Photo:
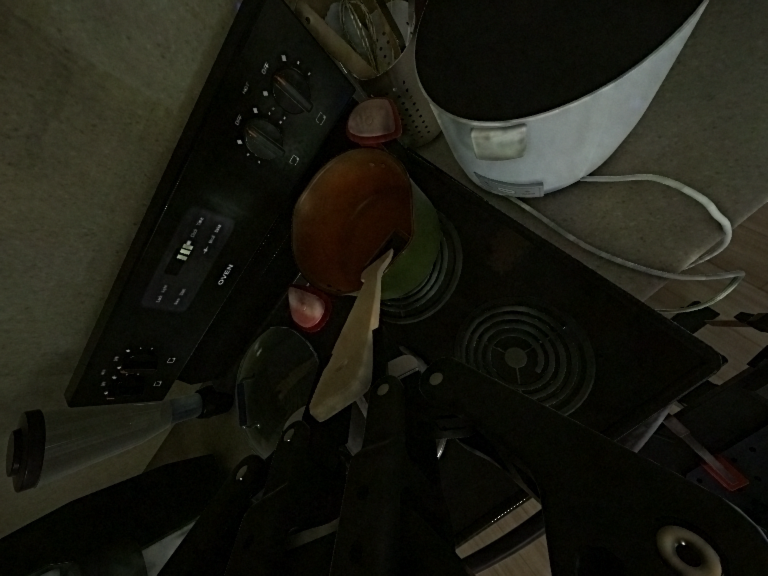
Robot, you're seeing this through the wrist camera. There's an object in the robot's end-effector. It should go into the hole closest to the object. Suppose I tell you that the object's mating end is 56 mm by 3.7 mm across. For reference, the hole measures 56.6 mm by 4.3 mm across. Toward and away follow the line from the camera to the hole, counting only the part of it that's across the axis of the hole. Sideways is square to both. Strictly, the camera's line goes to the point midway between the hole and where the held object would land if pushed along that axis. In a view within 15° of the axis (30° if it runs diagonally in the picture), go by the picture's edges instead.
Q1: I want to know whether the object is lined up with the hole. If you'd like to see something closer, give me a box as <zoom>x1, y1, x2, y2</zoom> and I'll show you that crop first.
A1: <zoom>300, 190, 470, 360</zoom>
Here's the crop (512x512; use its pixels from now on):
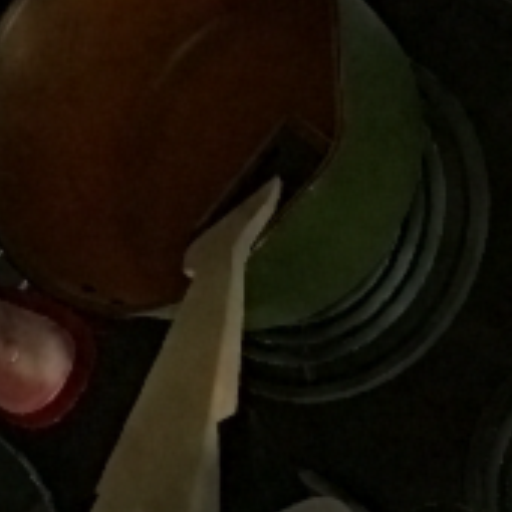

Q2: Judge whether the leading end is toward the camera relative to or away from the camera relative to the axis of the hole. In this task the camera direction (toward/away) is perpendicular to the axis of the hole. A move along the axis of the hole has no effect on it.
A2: away

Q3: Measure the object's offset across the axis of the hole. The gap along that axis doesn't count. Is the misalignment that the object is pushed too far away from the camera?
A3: Yes

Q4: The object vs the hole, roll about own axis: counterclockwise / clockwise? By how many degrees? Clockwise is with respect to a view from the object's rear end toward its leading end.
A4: 13 deg clockwise

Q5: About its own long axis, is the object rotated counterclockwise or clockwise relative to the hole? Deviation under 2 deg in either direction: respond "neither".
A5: clockwise

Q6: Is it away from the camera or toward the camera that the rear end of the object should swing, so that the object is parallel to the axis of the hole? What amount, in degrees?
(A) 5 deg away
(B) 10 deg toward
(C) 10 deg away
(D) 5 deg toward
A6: C
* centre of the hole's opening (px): (244,189)
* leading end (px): (236,209)
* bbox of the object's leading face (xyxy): [198, 178, 274, 240]
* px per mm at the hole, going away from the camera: 1.8
